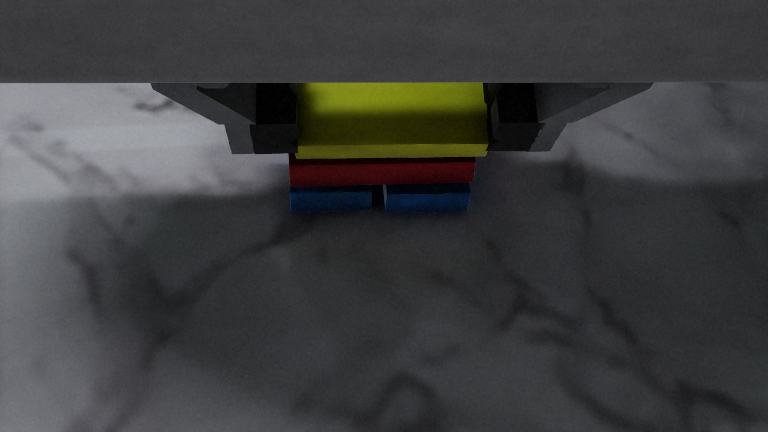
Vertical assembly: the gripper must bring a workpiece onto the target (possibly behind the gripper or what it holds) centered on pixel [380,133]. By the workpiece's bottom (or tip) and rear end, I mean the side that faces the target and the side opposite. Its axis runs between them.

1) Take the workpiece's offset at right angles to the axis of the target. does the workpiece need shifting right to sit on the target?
no

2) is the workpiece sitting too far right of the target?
yes

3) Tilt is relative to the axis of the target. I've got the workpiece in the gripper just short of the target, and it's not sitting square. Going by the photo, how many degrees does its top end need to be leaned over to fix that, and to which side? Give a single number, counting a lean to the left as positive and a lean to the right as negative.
2°

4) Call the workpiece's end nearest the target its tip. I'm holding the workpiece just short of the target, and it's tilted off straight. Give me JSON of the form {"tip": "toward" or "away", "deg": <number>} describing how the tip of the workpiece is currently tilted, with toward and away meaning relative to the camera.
{"tip": "away", "deg": 19}

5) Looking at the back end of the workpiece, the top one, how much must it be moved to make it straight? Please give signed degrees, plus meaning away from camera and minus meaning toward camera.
+19°
